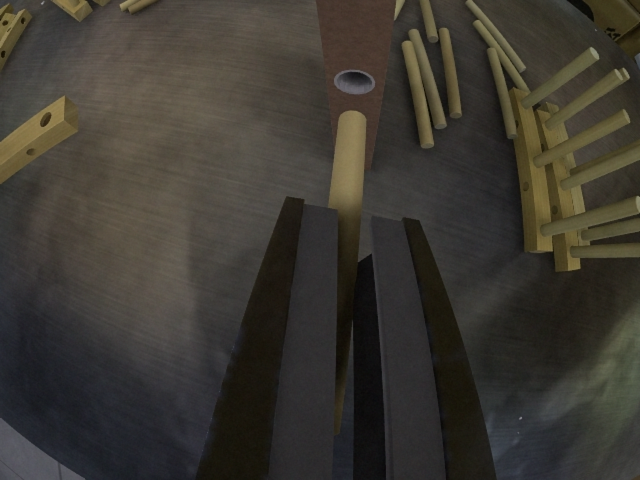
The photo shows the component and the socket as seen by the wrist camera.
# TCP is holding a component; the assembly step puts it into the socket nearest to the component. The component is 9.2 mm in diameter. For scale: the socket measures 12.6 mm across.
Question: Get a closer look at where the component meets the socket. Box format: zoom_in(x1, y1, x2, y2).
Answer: zoom_in(270, 30, 480, 240)
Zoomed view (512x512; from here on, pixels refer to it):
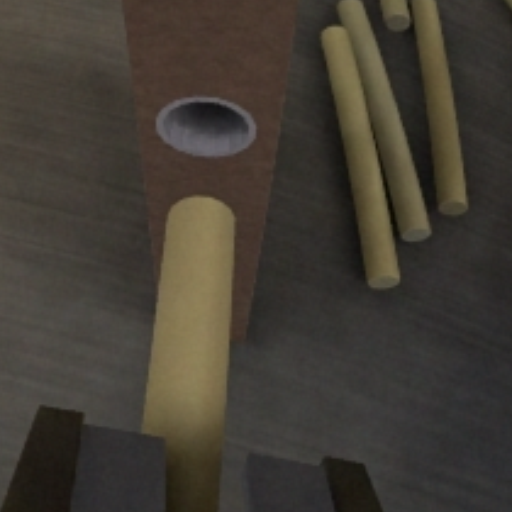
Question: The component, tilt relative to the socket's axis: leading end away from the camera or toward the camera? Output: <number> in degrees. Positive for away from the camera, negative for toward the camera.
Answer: +14
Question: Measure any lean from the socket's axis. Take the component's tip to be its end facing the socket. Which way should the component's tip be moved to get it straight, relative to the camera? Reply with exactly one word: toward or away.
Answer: toward
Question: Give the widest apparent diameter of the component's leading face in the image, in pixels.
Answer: 68 px
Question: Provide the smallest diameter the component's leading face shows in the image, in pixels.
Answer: 46 px
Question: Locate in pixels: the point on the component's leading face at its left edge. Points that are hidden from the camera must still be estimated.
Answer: (167, 215)
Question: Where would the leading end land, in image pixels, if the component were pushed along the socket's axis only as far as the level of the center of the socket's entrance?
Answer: (209, 128)
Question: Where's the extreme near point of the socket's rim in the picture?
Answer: (208, 101)
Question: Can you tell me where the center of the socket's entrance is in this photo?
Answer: (206, 128)
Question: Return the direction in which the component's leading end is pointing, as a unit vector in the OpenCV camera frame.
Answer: [0.12, -0.92, 0.38]
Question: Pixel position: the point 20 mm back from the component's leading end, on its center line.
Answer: (192, 331)
